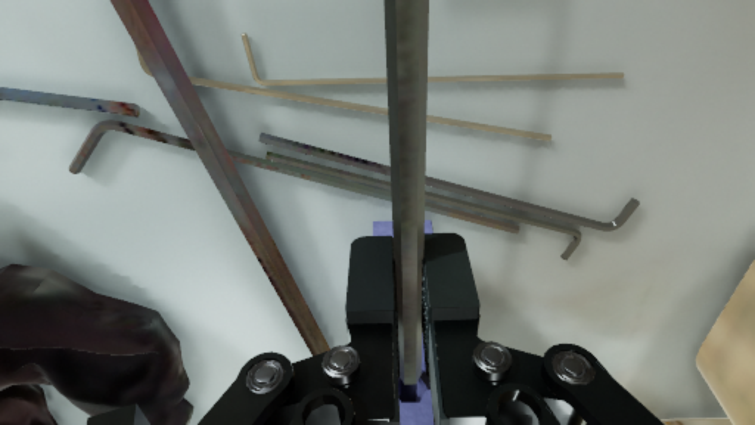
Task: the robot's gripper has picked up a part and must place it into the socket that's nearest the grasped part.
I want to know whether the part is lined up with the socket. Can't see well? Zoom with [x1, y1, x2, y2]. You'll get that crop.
[350, 270, 500, 420]
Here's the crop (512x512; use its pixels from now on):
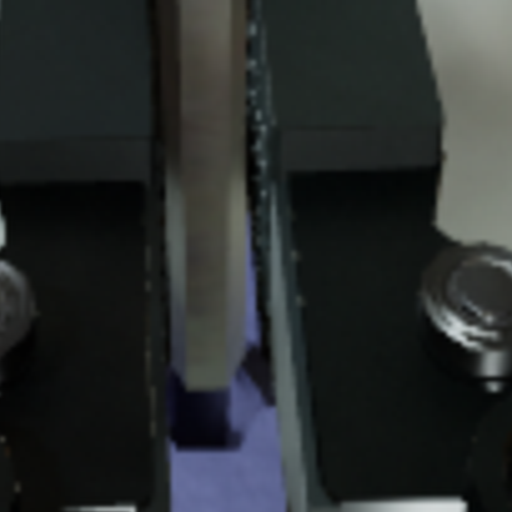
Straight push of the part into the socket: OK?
No. Tilt the part's tail end 4° away from the viewer, pivoting on its leading end. Then push it straight in.
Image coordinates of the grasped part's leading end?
(205, 361)
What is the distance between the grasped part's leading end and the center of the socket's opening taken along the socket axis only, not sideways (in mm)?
4 mm
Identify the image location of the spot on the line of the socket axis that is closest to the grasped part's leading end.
(206, 362)
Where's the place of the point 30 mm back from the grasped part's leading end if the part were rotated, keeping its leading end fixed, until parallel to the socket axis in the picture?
(215, 36)
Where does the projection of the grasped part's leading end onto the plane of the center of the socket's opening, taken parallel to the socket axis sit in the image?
(204, 399)
